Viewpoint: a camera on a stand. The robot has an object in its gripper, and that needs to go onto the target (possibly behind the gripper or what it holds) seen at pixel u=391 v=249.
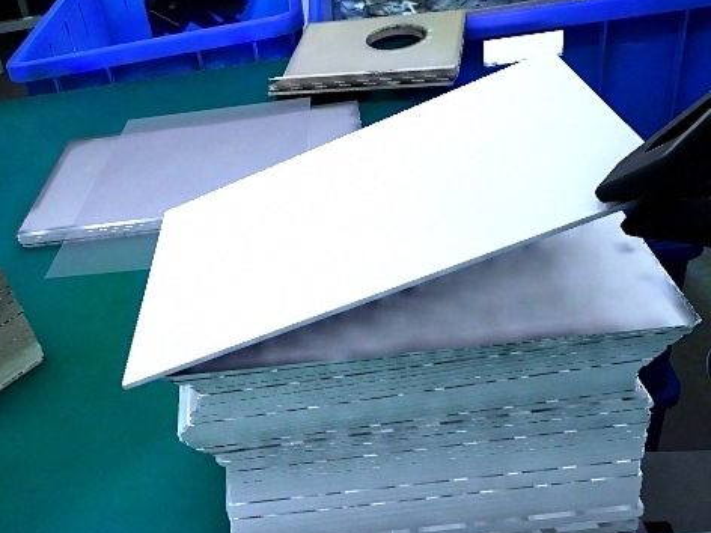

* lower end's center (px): [360, 205]
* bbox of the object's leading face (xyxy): [124, 53, 686, 391]
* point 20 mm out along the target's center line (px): [387, 197]
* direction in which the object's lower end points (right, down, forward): [0.43, 0.78, 0.46]
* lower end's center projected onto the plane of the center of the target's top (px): [366, 267]
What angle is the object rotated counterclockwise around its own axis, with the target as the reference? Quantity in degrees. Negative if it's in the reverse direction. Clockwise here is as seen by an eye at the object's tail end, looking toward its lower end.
1
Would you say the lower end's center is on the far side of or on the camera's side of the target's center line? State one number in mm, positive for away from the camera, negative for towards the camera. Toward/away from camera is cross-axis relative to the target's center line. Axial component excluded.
-10
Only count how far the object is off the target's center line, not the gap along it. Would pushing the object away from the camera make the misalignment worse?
No
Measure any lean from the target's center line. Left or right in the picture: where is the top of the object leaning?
Left
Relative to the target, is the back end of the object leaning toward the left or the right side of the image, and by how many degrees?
Toward the left side, 16 degrees
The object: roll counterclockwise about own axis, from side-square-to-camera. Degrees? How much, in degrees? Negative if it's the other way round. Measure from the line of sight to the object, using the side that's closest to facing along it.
-6
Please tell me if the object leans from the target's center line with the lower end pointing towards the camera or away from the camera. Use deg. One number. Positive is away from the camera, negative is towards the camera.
-1
